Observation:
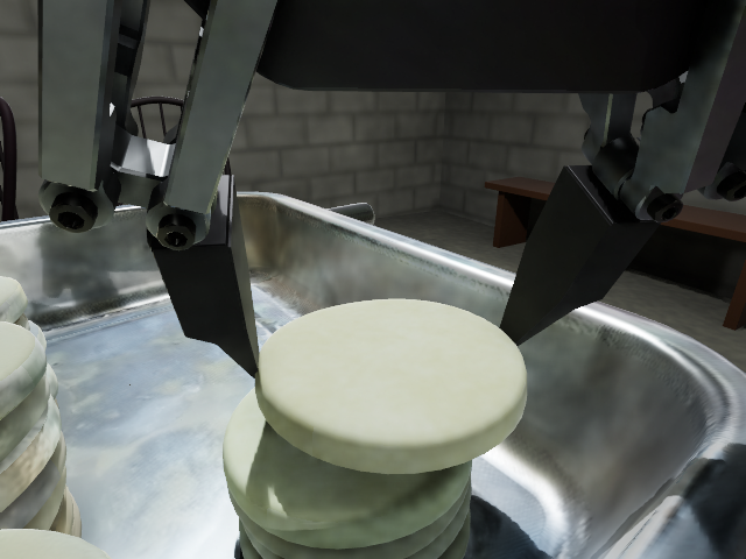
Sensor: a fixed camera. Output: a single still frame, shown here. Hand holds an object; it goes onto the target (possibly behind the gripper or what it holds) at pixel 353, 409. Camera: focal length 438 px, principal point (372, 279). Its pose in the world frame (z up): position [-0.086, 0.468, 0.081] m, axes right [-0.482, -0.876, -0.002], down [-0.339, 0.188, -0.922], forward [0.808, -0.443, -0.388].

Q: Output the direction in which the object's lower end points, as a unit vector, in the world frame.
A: [0.00, 0.01, -1.00]

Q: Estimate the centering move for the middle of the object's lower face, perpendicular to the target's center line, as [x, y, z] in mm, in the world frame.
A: [3.8, 10.2, 0.0]

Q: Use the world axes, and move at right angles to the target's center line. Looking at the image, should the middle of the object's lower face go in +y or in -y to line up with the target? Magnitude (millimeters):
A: +y, 10.2 mm

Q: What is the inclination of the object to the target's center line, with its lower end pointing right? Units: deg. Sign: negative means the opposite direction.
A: -1

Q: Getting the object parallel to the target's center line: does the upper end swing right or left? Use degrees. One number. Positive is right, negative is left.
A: -1

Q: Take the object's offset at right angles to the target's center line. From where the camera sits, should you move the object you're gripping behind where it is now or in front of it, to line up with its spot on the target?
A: In front

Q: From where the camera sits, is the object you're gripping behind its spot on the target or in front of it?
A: Behind

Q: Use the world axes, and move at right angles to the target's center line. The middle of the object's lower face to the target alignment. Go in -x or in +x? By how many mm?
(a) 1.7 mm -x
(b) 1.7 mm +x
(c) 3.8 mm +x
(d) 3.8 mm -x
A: c

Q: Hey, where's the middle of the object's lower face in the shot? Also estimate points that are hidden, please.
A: (389, 374)

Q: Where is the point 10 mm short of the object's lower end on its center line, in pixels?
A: (390, 345)

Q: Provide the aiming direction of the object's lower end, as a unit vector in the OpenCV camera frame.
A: [-0.01, 0.92, 0.39]

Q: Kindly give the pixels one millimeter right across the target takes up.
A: 3.3

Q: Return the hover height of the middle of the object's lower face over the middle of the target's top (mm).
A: 11.3 mm

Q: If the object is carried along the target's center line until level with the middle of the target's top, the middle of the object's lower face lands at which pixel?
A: (389, 405)

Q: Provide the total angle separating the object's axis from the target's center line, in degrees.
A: 1°
